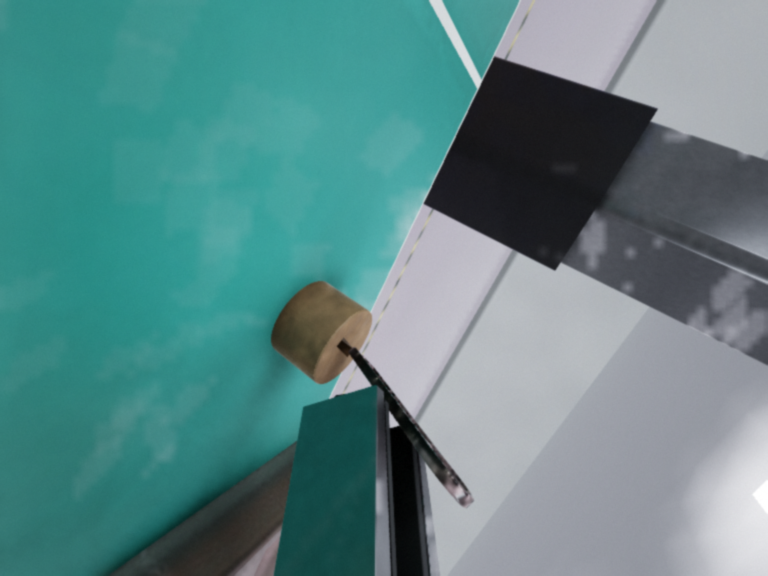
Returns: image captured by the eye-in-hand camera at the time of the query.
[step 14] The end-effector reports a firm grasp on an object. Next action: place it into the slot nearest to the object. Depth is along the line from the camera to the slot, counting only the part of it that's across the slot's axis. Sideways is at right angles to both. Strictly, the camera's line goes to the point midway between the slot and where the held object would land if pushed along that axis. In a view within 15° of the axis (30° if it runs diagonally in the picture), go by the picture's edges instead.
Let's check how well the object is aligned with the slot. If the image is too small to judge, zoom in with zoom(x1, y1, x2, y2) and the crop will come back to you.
zoom(300, 280, 530, 510)
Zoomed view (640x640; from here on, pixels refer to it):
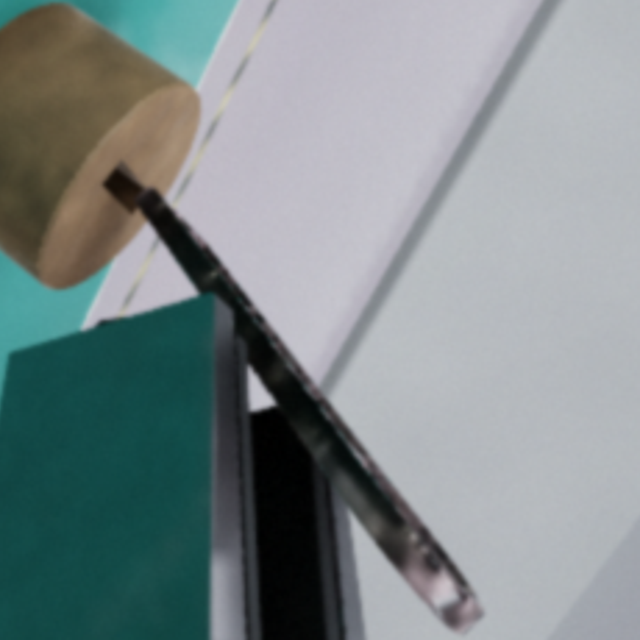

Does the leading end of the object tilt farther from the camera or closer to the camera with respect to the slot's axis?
Farther

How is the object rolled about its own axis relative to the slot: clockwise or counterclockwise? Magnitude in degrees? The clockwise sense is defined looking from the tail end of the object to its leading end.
1° clockwise

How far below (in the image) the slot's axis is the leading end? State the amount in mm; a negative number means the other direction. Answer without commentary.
0.2

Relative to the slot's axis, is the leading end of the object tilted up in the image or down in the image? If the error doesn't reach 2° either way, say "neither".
Up

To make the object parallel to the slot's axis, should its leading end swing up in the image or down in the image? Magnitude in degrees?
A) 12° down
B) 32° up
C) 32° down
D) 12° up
A

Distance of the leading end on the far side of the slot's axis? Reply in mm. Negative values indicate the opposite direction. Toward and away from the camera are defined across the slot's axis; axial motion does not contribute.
-0.5
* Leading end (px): (171, 223)
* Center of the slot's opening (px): (127, 188)
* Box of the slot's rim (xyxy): [101, 159, 149, 215]
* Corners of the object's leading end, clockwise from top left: (132, 200), (151, 183), (208, 244), (190, 260)
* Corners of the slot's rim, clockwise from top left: (121, 159), (149, 192), (132, 215), (101, 184)
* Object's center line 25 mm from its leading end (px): (274, 361)
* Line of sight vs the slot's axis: 70°
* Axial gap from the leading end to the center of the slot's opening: 7.6 mm
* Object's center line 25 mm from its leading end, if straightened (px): (339, 346)
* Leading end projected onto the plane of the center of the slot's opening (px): (125, 189)
